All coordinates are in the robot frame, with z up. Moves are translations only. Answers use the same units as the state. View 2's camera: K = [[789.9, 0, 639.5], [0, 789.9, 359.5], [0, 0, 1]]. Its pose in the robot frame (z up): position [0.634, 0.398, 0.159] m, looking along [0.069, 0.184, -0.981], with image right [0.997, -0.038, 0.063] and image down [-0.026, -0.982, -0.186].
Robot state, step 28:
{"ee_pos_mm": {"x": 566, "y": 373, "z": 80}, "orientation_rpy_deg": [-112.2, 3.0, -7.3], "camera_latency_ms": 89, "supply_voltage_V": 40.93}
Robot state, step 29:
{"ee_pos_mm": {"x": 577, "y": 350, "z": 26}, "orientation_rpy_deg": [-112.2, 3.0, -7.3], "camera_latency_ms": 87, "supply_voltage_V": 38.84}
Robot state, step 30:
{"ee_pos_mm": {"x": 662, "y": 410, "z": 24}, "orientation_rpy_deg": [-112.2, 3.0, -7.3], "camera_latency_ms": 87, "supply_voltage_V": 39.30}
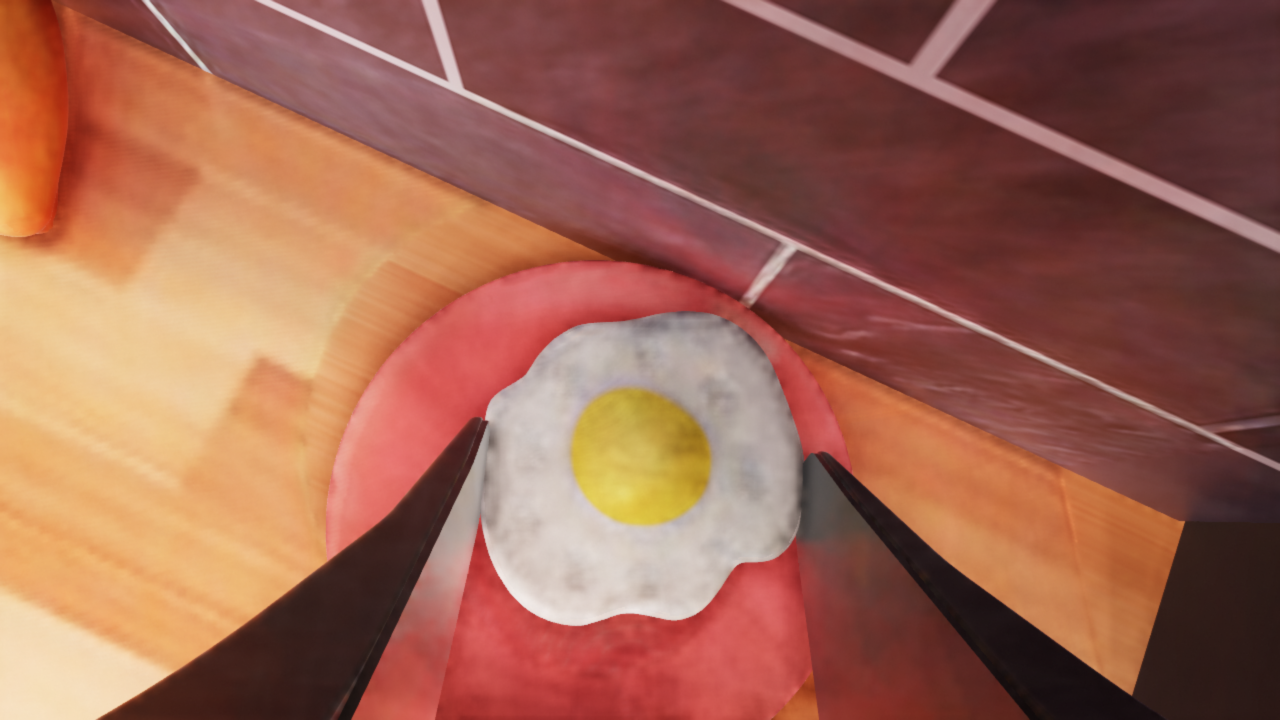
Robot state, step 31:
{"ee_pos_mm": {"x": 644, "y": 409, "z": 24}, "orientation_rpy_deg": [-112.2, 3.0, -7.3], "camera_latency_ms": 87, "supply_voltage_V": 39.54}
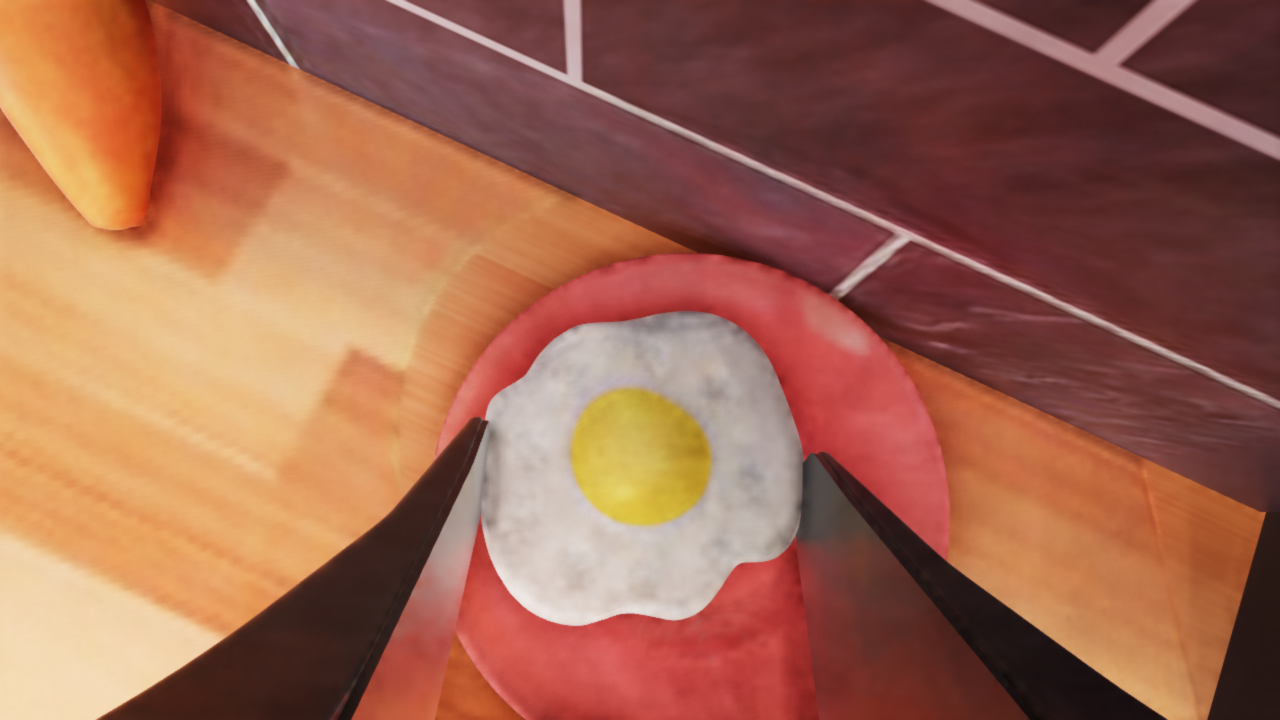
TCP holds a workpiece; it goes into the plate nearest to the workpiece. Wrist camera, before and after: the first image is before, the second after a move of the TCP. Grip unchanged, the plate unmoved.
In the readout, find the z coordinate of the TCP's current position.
24
